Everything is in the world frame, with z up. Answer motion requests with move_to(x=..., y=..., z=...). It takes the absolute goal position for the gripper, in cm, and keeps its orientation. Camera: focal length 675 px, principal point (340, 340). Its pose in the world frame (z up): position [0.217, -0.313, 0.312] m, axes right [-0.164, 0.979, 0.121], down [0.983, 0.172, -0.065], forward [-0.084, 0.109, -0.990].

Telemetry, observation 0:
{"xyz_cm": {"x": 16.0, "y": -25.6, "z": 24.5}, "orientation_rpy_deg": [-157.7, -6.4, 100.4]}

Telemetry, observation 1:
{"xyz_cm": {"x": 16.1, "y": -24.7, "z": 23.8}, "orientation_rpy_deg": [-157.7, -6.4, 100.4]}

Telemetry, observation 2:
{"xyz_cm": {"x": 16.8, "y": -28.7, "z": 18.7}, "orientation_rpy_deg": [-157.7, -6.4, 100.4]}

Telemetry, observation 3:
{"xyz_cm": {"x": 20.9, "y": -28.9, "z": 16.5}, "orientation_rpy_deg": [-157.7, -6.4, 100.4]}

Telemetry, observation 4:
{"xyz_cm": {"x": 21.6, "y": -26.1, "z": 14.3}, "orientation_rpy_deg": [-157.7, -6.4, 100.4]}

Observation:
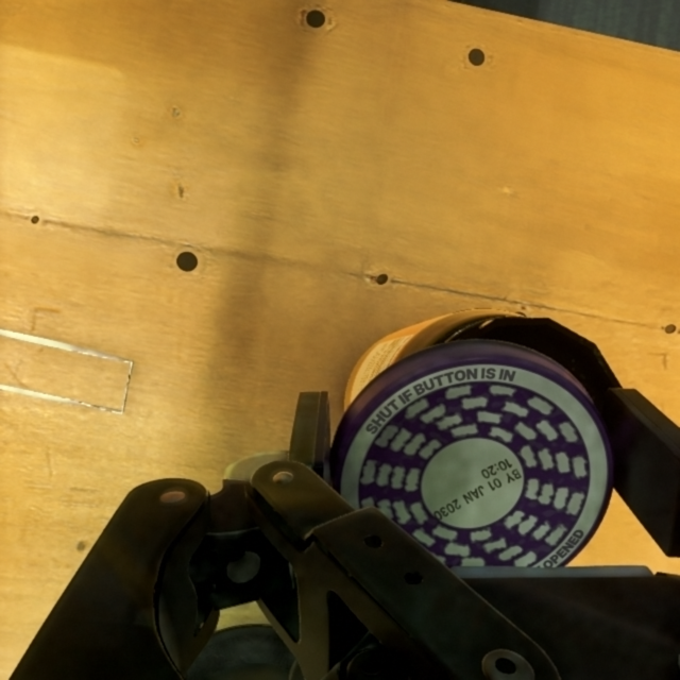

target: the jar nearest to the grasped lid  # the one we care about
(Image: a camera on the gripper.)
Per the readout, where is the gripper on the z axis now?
14.3

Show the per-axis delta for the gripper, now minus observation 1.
{"x": 5.5, "y": -1.4, "z": -9.5}

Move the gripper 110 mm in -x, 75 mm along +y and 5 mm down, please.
move_to(x=10.6, y=-18.6, z=13.8)
